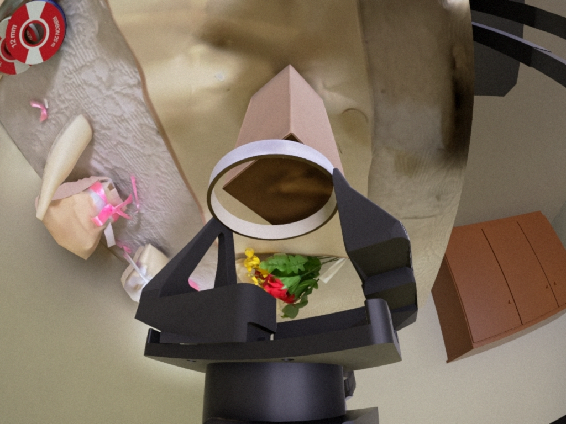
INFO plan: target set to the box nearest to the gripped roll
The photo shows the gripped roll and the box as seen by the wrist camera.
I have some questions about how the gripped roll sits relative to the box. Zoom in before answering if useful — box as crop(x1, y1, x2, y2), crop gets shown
crop(180, 50, 440, 310)
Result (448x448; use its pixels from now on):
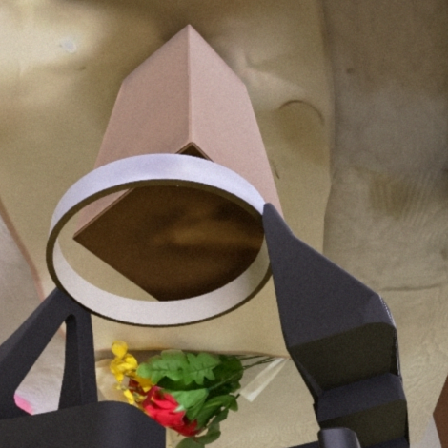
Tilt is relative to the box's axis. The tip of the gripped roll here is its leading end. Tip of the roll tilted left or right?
Left
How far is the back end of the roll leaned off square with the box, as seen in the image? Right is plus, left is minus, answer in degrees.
4°
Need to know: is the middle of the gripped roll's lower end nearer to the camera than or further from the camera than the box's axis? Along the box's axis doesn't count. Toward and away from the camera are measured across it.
nearer
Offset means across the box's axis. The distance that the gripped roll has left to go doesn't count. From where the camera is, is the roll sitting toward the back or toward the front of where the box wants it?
front
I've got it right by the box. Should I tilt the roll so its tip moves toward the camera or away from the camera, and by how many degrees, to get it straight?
Tip away from the camera, 6°
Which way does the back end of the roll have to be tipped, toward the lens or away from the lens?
Toward the lens
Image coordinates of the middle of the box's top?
[182, 242]
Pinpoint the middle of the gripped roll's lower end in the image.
[161, 243]
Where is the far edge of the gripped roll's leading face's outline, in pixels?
[160, 305]
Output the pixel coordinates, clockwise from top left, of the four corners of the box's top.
[71, 238], [192, 143], [292, 247], [175, 313]
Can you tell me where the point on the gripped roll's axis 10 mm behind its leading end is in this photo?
[161, 264]
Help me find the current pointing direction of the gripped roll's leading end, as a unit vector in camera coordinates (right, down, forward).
[-0.04, -0.80, 0.60]
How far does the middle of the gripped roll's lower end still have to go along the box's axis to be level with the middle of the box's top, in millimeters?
9.1 mm
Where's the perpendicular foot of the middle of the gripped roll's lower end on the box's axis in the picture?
[182, 258]
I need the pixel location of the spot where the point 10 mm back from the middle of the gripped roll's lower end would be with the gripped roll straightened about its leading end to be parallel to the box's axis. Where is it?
[160, 262]
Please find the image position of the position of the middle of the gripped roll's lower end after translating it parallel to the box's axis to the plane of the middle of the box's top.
[162, 227]
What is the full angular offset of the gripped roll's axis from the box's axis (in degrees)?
7 degrees
